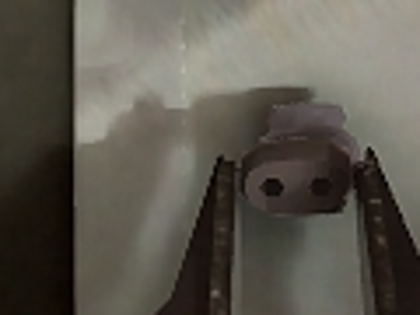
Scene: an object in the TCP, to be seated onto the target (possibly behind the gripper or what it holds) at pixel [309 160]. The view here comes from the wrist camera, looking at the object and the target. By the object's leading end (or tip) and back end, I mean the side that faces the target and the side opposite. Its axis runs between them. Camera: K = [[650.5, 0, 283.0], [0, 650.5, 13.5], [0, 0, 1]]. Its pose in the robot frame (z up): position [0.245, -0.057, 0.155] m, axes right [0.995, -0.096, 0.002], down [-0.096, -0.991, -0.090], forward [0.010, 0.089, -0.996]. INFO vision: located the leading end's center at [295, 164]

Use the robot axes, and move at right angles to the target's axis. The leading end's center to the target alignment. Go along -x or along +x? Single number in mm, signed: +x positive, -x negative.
3.0
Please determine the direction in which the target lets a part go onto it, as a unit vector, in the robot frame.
[0.00, 0.00, -1.00]
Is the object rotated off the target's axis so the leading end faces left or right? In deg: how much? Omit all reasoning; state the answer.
left, 1 deg
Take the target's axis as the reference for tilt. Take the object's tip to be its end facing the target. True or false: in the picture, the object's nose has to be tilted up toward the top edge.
False
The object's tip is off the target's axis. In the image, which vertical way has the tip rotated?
Up
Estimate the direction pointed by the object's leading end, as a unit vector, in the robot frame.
[0.03, 0.45, -0.89]
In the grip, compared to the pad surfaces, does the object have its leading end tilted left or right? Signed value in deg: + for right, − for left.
0
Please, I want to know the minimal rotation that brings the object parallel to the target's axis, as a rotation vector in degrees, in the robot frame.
[-27, 2, 0]
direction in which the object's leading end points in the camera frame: [-0.02, -0.37, 0.93]
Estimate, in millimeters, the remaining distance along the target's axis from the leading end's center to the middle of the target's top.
Unclear when looking along the axis: roughly 3 to 18 mm. A side view would settle it.
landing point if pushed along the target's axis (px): [294, 159]
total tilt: 27 deg
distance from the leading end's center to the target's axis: 3.0 mm
